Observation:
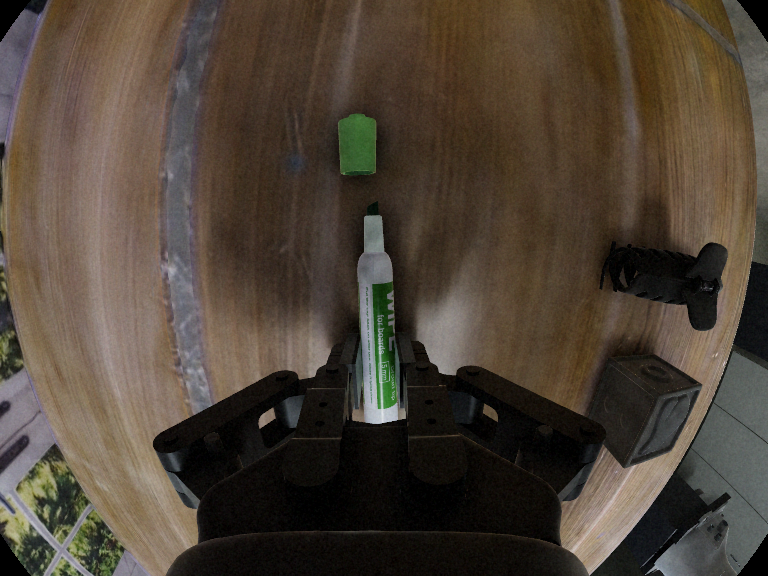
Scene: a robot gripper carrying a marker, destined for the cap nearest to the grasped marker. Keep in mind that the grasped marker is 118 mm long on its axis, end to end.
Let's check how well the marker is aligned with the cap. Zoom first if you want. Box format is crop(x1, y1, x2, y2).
crop(310, 160, 430, 280)
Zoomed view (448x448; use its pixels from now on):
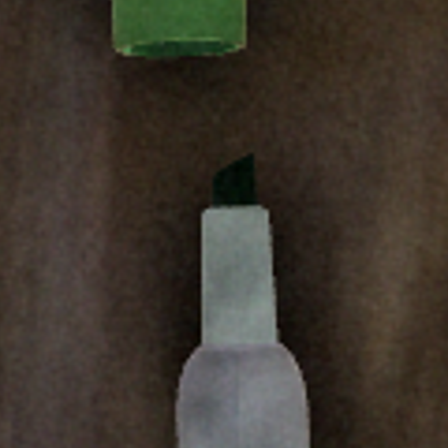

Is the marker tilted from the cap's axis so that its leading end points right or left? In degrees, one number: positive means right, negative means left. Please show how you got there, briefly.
Leading end at [240, 153]
30 mm back along its center line: [249, 399]
If it were straight, that would be at [248, 398]
The difference has a component of 0.6 px right
At about 8.14 px/mm, that's 0.6 / 8.14 = 0.1 mm
Its back end leans asin(0.1 / 30) = 0° that way
Final answer: 0
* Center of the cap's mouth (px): [180, 48]
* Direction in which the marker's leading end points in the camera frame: [-0.03, -0.98, -0.20]
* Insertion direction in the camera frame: [-0.03, -0.97, -0.23]
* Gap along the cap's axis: 12.9 mm
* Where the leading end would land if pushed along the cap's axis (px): [237, 49]
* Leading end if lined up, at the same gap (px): [183, 155]
